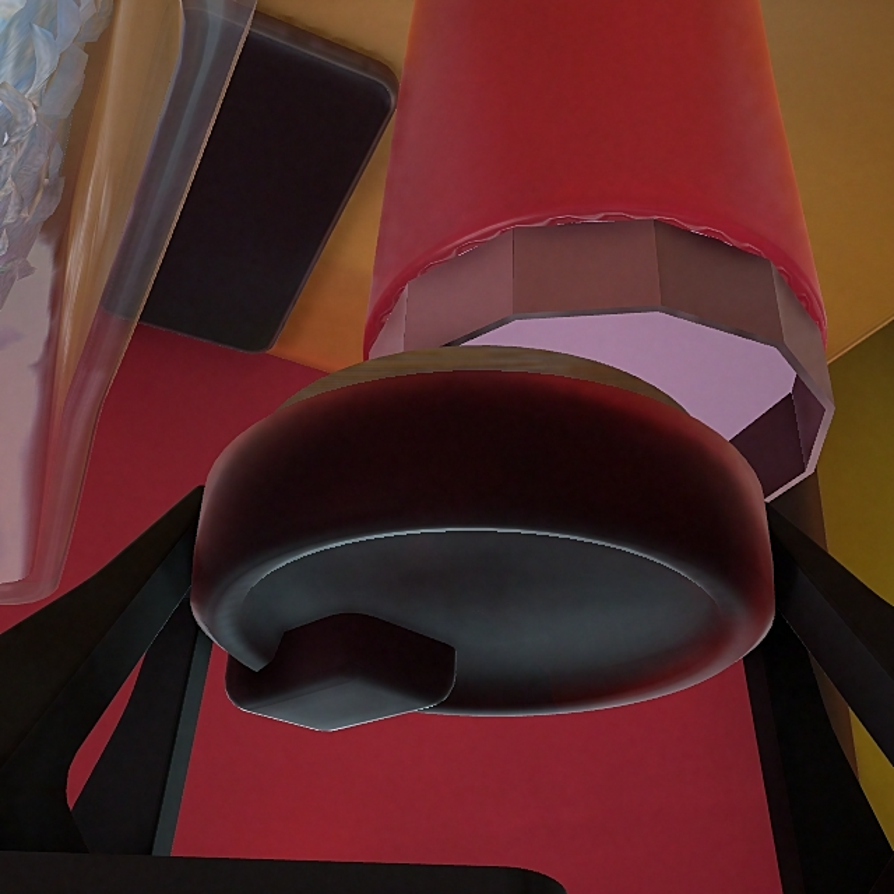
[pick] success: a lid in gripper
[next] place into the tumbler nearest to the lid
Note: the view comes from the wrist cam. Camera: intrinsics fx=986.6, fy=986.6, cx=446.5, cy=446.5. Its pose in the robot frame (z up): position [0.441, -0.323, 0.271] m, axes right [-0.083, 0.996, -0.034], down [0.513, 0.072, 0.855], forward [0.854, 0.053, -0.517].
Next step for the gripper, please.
Move the lid 18.3 mm right and 7.3 mm away from the camera. Then push it straight in.

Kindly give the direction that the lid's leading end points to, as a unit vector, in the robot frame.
[-0.01, 0.00, -1.00]

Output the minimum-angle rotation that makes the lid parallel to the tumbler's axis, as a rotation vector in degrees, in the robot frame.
[0, -1, 0]

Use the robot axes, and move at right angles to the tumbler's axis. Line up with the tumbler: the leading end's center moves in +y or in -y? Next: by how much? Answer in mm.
+y, 19.3 mm

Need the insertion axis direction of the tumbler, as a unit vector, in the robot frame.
[0.00, 0.00, -1.00]

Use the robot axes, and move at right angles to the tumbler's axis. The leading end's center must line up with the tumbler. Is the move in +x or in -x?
+x

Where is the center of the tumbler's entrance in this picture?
[591, 449]

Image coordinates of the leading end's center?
[480, 479]

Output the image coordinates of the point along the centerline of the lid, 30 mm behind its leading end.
[476, 661]

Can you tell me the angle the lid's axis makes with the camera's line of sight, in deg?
61 degrees

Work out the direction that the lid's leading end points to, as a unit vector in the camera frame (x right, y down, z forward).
[0.04, -0.86, 0.51]

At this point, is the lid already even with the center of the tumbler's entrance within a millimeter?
No

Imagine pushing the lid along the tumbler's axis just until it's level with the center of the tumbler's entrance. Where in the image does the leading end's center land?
[481, 428]
